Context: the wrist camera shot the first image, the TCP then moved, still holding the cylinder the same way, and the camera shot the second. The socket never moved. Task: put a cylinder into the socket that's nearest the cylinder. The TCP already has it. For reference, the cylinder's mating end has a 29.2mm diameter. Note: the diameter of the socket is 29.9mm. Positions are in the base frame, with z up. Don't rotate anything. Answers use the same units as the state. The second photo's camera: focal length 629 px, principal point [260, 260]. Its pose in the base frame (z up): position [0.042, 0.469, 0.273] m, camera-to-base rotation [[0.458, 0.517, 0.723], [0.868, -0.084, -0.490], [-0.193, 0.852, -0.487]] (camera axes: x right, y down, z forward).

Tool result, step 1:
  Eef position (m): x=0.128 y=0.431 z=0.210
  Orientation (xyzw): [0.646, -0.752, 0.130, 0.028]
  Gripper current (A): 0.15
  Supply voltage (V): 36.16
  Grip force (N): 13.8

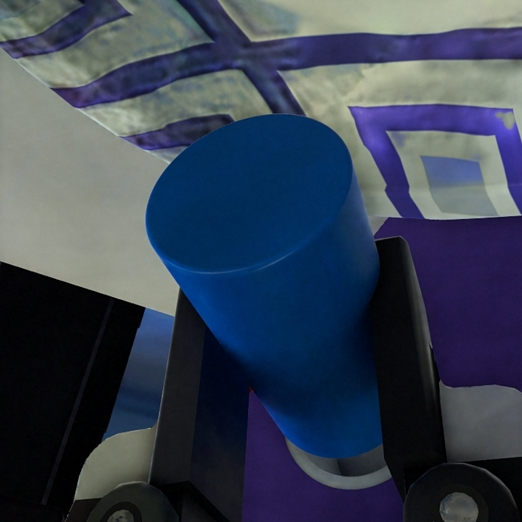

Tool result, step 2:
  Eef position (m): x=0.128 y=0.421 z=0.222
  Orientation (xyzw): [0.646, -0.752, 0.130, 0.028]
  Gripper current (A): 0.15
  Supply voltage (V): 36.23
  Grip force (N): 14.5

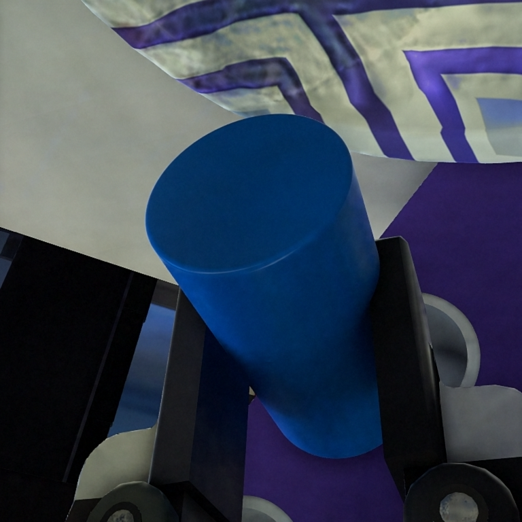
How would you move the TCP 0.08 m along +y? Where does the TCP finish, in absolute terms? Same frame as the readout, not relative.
x=0.128 y=0.501 z=0.222
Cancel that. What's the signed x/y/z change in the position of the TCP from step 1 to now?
x=0.000 y=-0.010 z=0.012
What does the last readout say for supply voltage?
36.23 V
